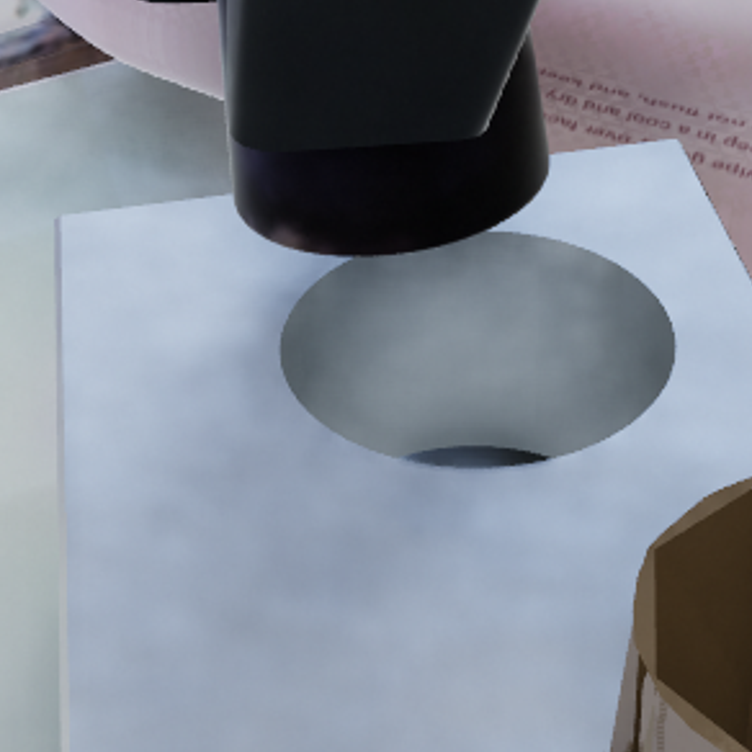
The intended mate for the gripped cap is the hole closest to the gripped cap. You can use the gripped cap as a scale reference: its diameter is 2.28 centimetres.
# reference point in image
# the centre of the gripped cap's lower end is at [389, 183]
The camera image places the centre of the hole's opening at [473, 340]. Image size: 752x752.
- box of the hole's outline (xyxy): [279, 230, 675, 467]
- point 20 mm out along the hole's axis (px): [470, 95]
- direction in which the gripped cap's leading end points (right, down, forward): [0.20, 0.84, 0.50]
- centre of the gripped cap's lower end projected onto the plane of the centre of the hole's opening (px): [393, 263]
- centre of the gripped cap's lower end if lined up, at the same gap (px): [472, 257]
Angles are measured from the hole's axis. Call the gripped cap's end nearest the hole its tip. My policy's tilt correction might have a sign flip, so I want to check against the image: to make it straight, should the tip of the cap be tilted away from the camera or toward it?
The tip should be tilted away from the camera.
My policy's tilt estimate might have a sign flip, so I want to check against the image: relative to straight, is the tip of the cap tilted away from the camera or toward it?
The tip is tilted toward the camera.
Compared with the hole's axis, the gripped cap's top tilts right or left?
left
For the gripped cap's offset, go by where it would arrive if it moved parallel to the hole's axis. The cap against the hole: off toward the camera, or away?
away
